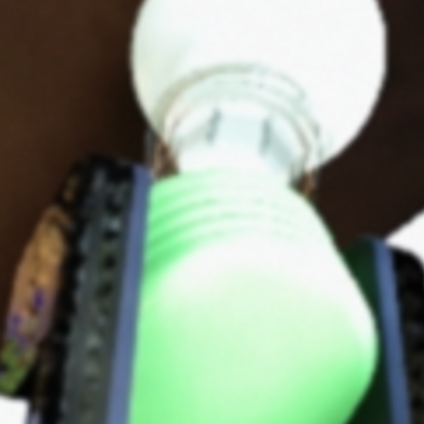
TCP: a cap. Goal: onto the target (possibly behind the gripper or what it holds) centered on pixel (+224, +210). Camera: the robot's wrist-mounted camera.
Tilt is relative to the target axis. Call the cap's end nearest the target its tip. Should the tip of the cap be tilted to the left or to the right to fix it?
The tip should be tilted to the right.

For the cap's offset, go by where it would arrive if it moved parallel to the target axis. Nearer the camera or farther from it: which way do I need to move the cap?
Farther from it.

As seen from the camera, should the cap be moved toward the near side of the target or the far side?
far
